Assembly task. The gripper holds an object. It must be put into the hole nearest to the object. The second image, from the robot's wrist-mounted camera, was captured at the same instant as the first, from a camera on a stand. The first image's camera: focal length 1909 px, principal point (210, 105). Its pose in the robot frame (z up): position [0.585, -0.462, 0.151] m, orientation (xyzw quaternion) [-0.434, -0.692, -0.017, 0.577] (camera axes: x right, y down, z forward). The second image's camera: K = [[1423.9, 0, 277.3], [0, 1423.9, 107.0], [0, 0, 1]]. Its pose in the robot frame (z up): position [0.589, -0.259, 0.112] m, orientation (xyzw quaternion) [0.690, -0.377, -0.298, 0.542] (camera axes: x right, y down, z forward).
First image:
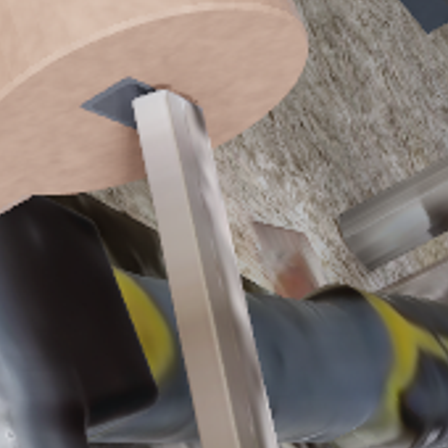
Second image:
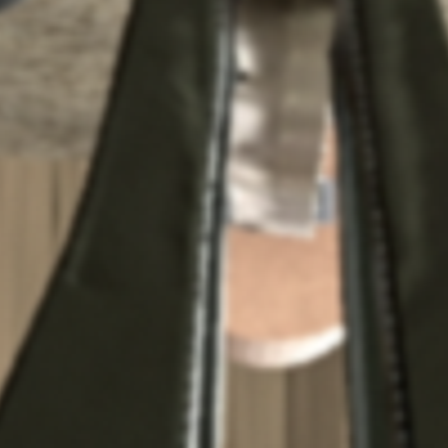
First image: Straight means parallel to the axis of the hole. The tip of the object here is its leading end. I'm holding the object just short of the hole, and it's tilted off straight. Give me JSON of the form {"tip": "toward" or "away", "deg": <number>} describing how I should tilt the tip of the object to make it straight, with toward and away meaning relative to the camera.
{"tip": "away", "deg": 4.6}

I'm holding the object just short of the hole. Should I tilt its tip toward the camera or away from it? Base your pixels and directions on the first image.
Away from the camera.

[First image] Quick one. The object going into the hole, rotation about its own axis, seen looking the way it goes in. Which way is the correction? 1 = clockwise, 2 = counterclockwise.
2

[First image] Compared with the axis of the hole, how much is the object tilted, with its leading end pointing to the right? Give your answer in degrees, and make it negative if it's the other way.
8.5

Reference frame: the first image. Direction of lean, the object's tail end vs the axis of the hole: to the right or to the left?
left
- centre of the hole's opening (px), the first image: (141, 107)
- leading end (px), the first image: (166, 99)
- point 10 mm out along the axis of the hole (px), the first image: (173, 190)
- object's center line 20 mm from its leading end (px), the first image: (205, 282)
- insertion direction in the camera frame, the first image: [-0.34, -0.85, 0.40]
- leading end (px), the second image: (274, 220)
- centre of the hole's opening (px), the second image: (276, 200)
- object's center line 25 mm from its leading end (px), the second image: (275, 152)
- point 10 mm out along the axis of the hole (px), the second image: (278, 187)
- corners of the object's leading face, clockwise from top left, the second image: (236, 202), (314, 211), (311, 239), (232, 230)
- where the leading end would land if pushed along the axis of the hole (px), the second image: (273, 221)
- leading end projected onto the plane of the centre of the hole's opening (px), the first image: (165, 95)

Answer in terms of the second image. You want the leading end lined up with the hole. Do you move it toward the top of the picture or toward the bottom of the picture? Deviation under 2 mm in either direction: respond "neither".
up

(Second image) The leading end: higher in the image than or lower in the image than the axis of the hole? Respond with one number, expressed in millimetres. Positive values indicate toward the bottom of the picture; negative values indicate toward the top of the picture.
3

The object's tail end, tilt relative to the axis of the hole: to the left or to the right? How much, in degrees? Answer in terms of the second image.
left, 0.8 degrees

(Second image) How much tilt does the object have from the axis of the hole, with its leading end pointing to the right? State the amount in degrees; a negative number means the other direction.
0.8
